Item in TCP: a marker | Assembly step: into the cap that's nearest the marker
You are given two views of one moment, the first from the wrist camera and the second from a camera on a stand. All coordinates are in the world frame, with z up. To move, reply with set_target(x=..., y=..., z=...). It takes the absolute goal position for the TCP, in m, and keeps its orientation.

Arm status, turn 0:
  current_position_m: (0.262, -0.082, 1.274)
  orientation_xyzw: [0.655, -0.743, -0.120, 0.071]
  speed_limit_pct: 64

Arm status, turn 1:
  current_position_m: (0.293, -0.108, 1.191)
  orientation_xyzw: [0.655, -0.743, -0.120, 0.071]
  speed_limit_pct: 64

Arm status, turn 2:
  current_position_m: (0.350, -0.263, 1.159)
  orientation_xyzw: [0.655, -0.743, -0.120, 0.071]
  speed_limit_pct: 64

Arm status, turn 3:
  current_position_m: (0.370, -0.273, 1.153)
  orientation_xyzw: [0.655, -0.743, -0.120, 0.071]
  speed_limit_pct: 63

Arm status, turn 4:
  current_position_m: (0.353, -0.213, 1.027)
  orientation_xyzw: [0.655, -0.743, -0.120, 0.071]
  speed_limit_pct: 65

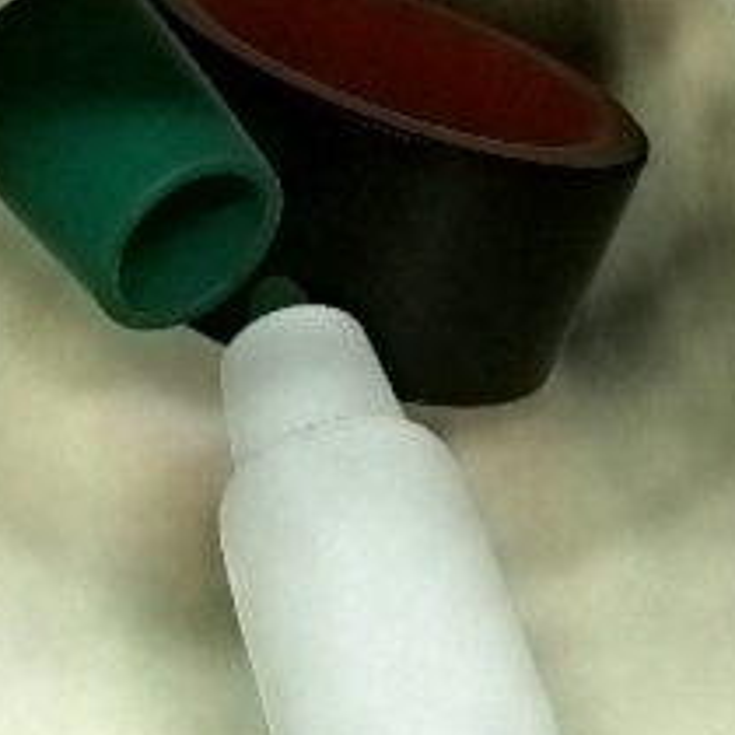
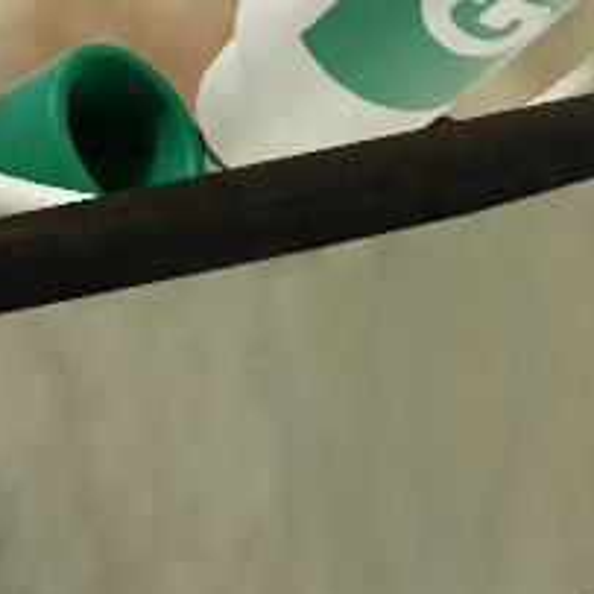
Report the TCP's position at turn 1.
(0.293, -0.108, 1.191)

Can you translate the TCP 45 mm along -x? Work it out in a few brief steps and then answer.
Now at (0.353, -0.213, 1.027)
Move by (-0.045, 0.000, 0.000)
x: 0.353 - 0.045 = 0.308
y: -0.213 + 0.000 = -0.213
z: 1.027 + 0.000 = 1.027
Answer: set_target(x=0.308, y=-0.213, z=1.027)
